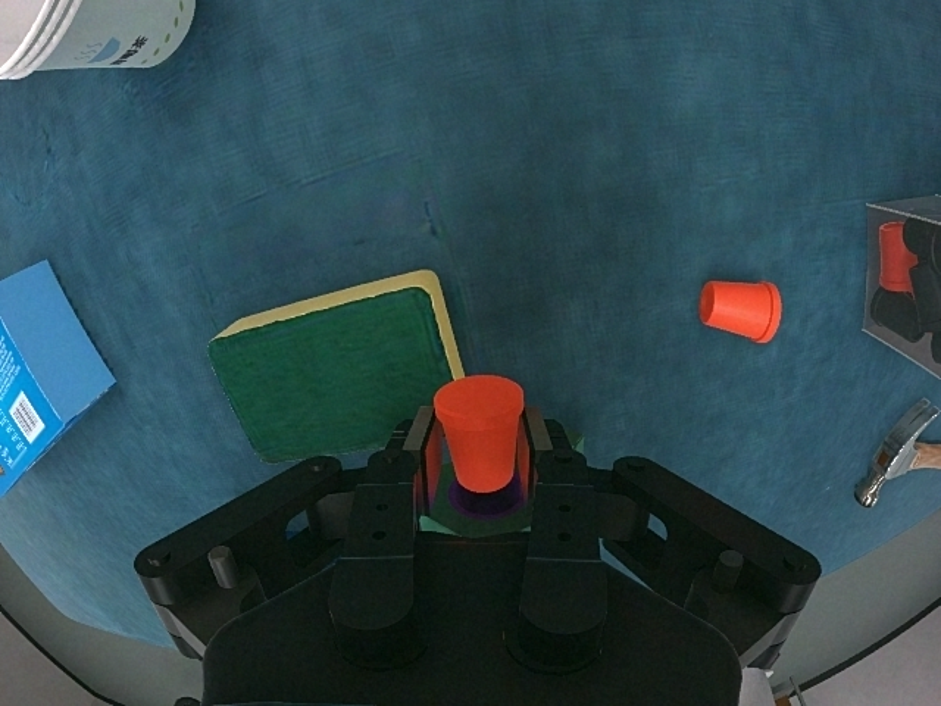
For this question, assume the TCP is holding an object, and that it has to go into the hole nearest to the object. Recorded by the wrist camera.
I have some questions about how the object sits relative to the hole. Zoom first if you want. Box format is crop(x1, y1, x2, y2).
crop(360, 390, 590, 620)
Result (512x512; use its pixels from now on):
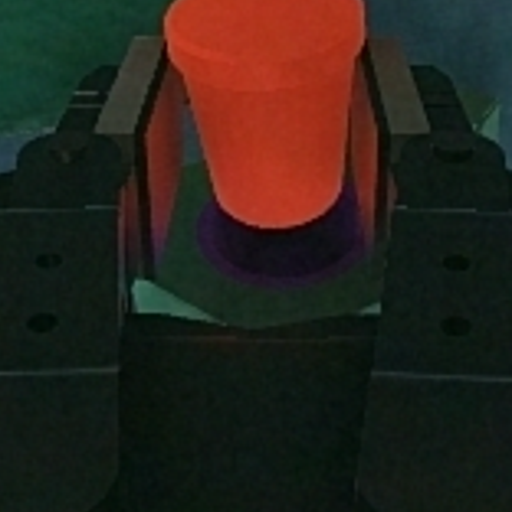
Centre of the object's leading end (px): (278, 190)
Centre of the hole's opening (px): (286, 224)
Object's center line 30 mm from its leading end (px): (265, 31)
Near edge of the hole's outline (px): (290, 277)
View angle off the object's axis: 52 deg
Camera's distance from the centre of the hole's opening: 18.2 cm
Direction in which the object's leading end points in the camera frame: [0.08, 0.92, 0.38]
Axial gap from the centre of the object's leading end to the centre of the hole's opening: 1.79 cm
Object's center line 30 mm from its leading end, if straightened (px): (265, 34)
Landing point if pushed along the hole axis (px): (285, 267)
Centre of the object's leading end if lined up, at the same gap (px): (279, 149)
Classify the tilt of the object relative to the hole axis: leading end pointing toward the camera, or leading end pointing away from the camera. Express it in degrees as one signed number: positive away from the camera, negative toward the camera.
-2
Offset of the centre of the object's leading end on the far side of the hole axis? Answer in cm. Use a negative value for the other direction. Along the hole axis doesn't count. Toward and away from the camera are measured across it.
-1.11
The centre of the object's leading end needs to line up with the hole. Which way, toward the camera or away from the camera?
Away
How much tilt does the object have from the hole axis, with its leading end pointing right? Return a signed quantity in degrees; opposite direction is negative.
0
